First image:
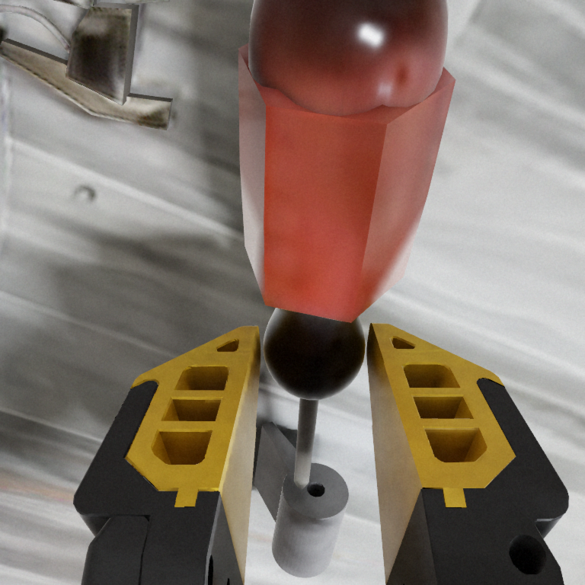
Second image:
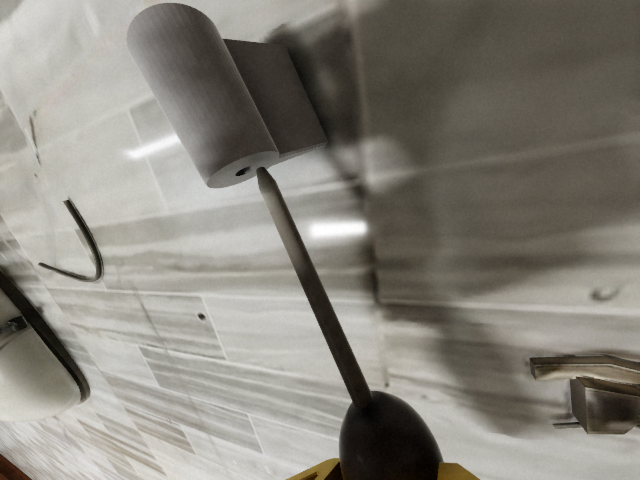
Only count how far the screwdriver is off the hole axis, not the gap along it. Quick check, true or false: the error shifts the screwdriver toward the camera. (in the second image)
True

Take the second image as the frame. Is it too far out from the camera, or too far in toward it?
Too far in toward the camera, 4.7 mm.

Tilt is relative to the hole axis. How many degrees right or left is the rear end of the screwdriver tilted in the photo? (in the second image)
4.2° left.

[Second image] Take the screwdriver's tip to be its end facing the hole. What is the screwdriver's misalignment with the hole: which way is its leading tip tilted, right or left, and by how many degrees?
Right, 4.2 degrees

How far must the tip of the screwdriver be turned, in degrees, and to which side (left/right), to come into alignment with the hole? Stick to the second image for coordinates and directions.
4.2 degrees, left

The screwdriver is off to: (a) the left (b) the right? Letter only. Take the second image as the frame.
b

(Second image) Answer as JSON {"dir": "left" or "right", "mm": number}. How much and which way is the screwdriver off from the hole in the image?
{"dir": "right", "mm": 5.0}

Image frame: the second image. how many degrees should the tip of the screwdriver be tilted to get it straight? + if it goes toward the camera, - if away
+15.1°
